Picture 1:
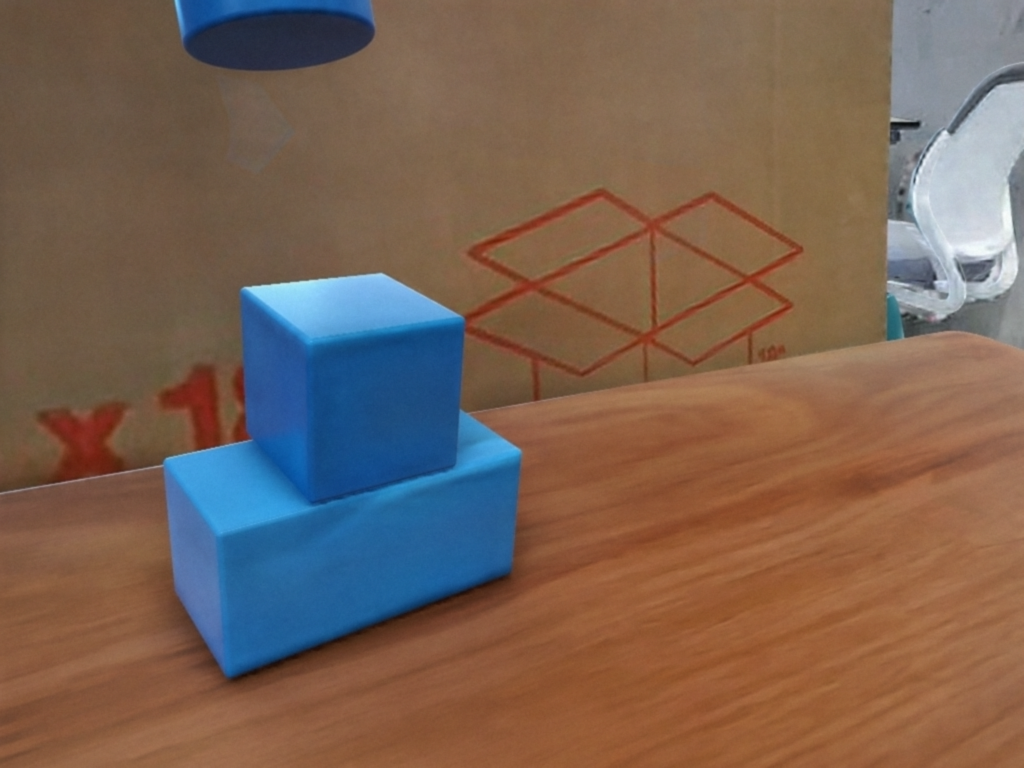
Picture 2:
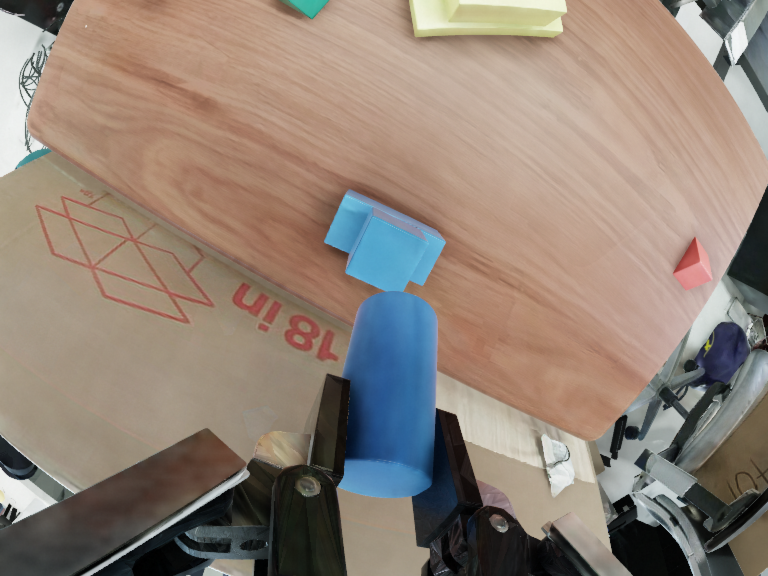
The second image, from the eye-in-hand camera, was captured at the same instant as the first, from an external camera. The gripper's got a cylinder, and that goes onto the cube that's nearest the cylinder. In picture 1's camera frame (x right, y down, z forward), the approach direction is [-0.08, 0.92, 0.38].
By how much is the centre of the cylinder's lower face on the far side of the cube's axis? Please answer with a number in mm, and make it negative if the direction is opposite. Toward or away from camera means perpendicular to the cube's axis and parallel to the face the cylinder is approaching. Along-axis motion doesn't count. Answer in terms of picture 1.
6
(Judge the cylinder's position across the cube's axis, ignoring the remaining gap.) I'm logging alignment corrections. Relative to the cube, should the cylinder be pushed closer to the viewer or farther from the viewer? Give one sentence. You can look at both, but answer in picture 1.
It should be pushed closer to the viewer.
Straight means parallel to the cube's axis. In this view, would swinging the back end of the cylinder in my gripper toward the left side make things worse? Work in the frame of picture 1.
Yes
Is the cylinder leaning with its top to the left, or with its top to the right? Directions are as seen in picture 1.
Top to the left
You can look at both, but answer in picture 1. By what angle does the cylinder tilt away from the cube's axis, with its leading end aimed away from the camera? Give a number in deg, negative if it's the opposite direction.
-19
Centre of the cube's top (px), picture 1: [350, 301]
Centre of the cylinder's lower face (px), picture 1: [282, 44]
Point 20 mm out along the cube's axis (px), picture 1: [351, 185]
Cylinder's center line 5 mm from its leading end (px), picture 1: [277, 12]
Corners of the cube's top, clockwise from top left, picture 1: [236, 286], [383, 271], [468, 317], [307, 341]
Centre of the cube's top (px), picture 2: [386, 258]
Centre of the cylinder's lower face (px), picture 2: [396, 321]
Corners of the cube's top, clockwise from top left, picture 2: [372, 214], [430, 243], [399, 298], [343, 273]
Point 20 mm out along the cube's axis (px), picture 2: [388, 272]
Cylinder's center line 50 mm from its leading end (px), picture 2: [380, 446]
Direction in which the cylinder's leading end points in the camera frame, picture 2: [0.12, -0.64, 0.76]
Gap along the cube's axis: 41 mm
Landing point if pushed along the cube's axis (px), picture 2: [391, 283]
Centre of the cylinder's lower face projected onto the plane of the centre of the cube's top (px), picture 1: [287, 290]
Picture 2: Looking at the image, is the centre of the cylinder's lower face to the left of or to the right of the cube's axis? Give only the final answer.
Right
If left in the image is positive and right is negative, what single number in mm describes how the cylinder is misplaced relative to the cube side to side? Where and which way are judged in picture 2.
-1 mm
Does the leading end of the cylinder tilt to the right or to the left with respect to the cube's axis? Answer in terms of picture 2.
Right
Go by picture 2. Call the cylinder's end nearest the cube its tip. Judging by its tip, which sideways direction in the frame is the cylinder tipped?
Right
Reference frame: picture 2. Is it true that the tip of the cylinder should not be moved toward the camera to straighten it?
Yes
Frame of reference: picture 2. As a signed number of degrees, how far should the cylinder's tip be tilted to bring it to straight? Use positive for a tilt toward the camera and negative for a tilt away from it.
-18°
